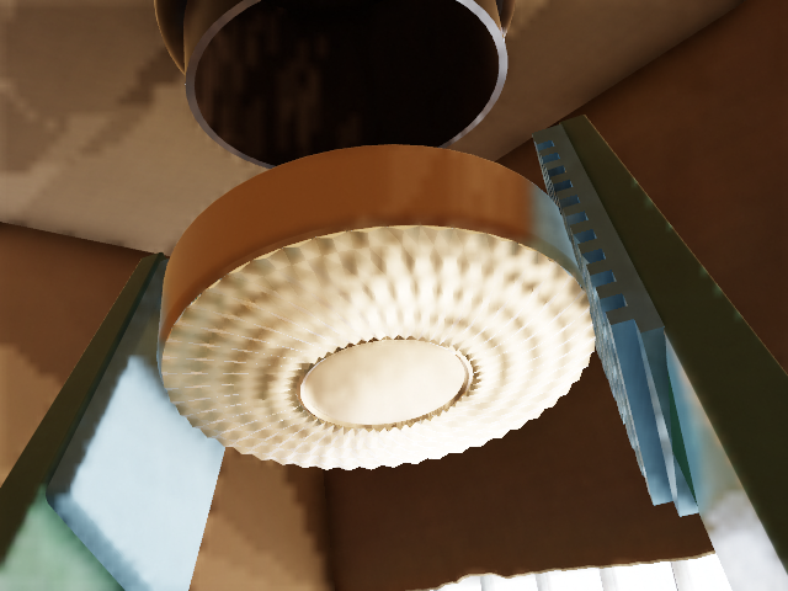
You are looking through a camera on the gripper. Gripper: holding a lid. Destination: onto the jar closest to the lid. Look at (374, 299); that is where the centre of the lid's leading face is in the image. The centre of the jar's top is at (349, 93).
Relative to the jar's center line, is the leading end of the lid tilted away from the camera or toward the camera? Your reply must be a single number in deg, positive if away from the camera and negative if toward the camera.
16
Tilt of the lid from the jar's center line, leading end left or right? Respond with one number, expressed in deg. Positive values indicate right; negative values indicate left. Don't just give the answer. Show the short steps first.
Leading end at (374, 299)
10 mm back along its center line: (382, 361)
If it were straight, that would be at (383, 370)
The difference has a component of 0.2 px left
At about 7.77 px/mm, that's 0.2 / 7.77 = 0.0 mm
Its tail end leans asin(0.0 / 10) = 0° that way
Answer: 0
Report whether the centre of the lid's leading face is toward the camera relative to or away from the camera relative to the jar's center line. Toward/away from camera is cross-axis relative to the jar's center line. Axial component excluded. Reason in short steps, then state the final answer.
Leading end at (374, 299), jar at (349, 93)
Gap along the axis ≈ 31.4 mm
Pushed straight on, it lands at (350, 107)
Its miss has a component of 14.0 px away from the camera
Scale that way ≈ 4.14 px/mm
Offset = 14.0 / 4.14 = 3.4 mm
Answer: away
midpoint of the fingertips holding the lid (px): (379, 262)
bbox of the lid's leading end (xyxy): [163, 143, 575, 402]
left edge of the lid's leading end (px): (172, 324)
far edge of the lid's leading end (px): (387, 400)
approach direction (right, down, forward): [-0.12, -0.92, 0.37]
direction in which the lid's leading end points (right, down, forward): [-0.11, -0.79, 0.61]
